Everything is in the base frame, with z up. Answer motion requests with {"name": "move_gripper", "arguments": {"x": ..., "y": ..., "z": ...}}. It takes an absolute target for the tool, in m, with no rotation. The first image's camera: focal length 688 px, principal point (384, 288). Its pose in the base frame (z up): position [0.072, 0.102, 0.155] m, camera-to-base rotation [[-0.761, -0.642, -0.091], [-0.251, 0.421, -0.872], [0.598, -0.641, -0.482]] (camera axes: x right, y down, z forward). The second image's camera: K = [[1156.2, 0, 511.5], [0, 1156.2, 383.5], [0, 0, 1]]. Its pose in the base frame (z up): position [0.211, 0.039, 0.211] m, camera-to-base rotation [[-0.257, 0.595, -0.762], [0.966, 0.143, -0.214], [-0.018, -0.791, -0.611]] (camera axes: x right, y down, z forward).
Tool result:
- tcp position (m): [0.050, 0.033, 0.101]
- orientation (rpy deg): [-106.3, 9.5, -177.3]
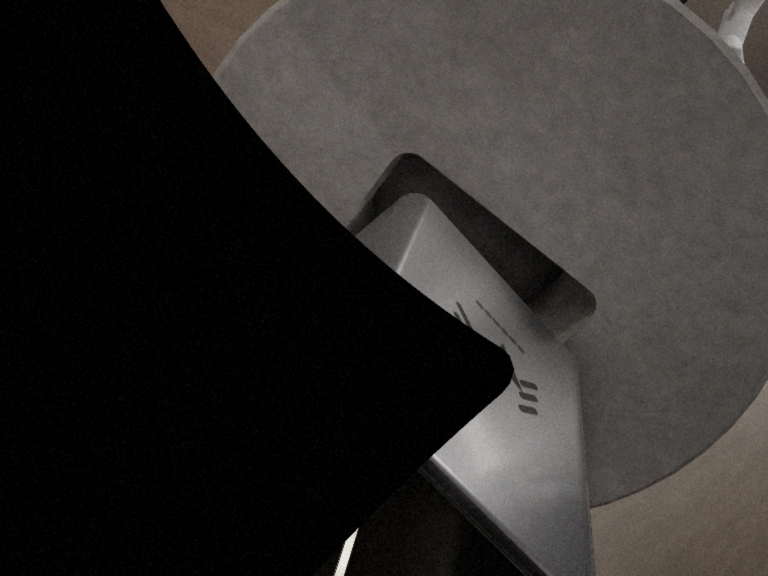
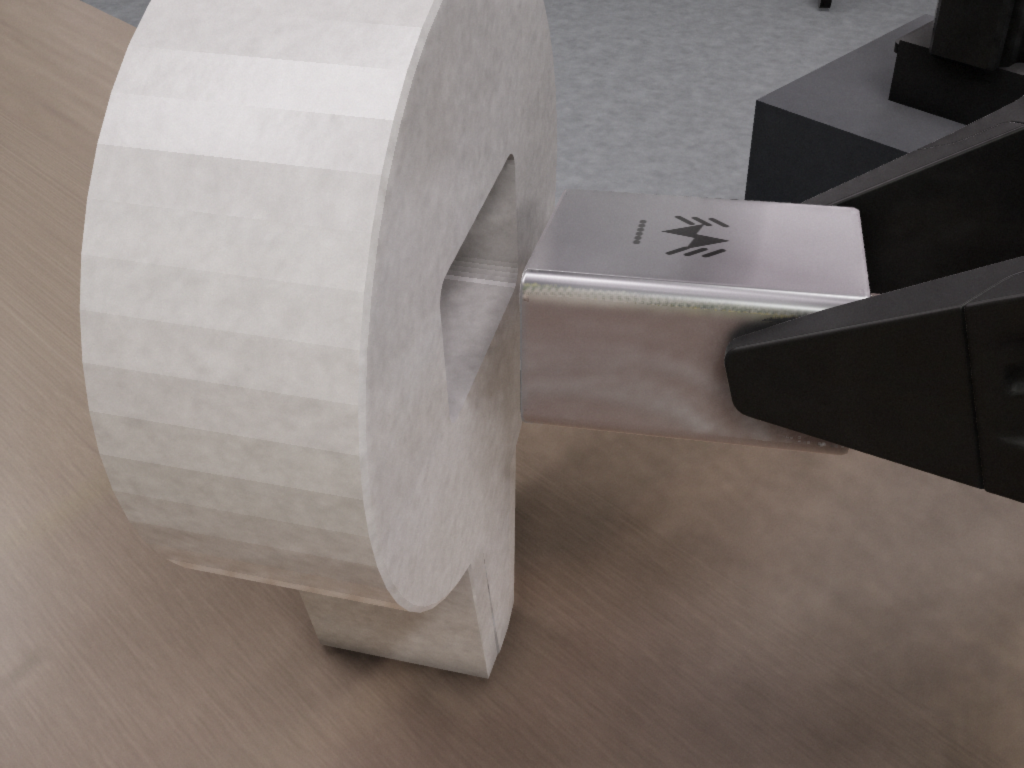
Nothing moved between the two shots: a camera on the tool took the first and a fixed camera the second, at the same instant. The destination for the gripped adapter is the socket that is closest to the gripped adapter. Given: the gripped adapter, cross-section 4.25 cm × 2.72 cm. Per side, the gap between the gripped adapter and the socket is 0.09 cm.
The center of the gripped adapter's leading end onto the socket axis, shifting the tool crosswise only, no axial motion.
{"name": "move_gripper", "arguments": {"x": 0.052, "y": 0.033, "z": 0.104}}

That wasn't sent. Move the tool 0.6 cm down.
{"name": "move_gripper", "arguments": {"x": 0.050, "y": 0.033, "z": 0.095}}

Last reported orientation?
[-106.3, 9.5, -177.3]
